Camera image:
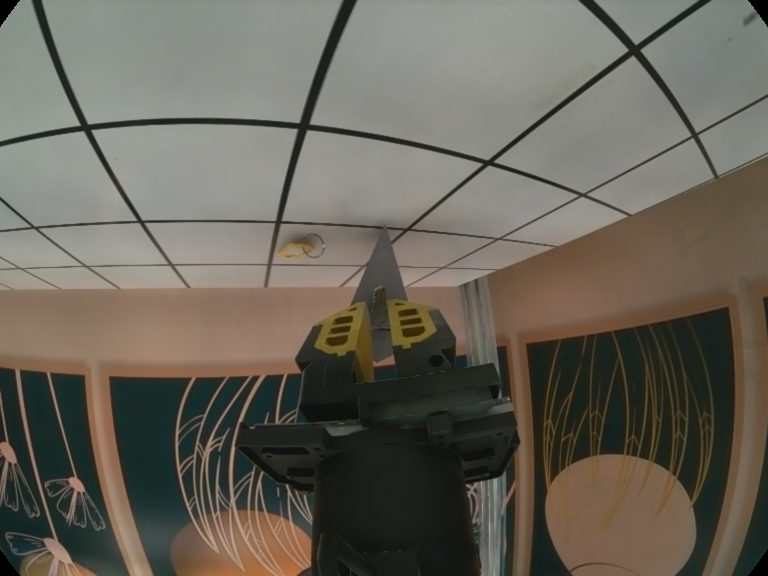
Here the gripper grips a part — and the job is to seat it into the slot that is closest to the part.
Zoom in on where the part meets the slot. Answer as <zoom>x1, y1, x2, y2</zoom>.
<zoom>330, 270, 430, 370</zoom>
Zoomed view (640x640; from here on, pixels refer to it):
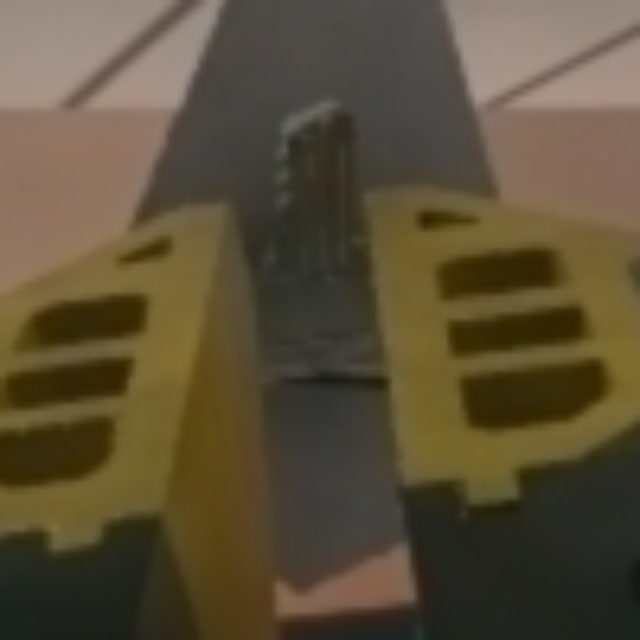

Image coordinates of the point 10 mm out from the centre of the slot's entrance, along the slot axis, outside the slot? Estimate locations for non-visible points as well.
(316, 356)

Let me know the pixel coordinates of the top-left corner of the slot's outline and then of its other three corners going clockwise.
(191, 339), (441, 353), (439, 391), (188, 376)

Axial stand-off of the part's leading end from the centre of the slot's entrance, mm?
Unclear when looking along the axis: about 1 to 23 mm. A side view would settle it.

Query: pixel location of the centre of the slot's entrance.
(315, 365)

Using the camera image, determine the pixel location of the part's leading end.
(316, 366)

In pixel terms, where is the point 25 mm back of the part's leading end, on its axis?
(314, 258)

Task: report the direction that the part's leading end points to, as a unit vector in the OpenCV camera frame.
[-0.01, 0.51, 0.86]

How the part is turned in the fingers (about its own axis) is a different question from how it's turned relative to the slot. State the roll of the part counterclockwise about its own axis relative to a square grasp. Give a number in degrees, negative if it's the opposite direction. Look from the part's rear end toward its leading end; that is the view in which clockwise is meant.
5.5

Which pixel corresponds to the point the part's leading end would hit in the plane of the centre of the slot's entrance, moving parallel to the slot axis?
(315, 369)

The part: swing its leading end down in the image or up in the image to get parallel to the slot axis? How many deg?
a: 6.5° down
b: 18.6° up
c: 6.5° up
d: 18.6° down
b

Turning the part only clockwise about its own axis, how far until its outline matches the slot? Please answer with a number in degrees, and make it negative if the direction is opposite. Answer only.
13.8

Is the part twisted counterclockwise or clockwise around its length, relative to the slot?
Counterclockwise
